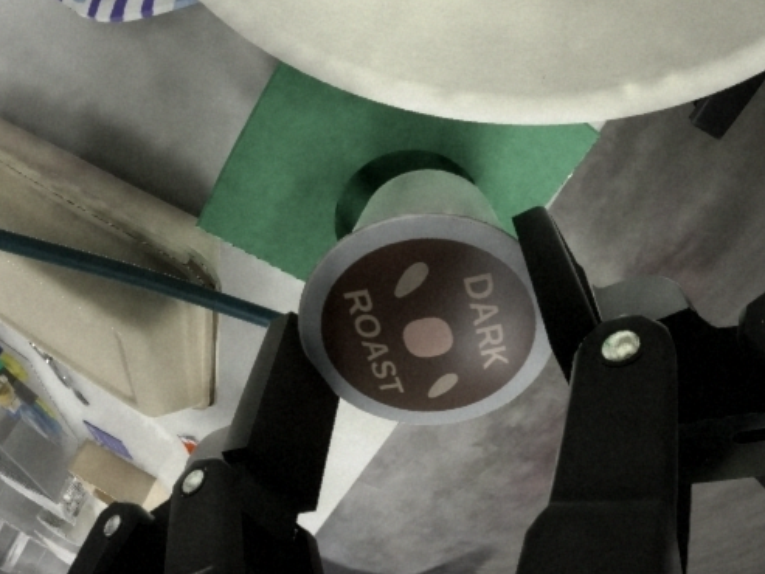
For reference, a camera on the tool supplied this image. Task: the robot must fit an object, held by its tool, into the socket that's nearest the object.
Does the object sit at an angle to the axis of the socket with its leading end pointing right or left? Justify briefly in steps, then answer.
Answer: Leading end at (428, 234)
30 mm back along its center line: (427, 295)
If it were straight, that would be at (442, 293)
The difference has a component of 14.6 px left
At about 4.6 px/mm, that's 14.6 / 4.6 = 3.2 mm
Its back end leans asin(3.2 / 30) = 6° that way, so its leading end points right
Answer: right
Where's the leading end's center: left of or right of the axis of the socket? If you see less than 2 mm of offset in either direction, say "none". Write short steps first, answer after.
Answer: Leading end at (428, 234), socket at (409, 222)
Gap along the axis ≈ 8.3 mm
Pushed straight in, it lands at (425, 221)
Its miss has a component of 15.1 px right
Scale that way ≈ 3.55 px/mm
Offset = 15.1 / 3.55 = 4.3 mm
Answer: right
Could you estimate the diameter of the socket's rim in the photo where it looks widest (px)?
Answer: 150 px
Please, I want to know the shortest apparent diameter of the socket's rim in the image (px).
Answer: 136 px
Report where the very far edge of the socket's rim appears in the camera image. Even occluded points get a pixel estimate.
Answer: (423, 286)
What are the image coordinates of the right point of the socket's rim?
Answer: (484, 207)
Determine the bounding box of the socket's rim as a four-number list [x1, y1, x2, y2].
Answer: [334, 149, 484, 287]
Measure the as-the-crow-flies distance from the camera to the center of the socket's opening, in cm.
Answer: 14.6 cm
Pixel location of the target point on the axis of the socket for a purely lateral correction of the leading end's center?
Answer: (412, 235)
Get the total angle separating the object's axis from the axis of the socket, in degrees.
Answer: 6°
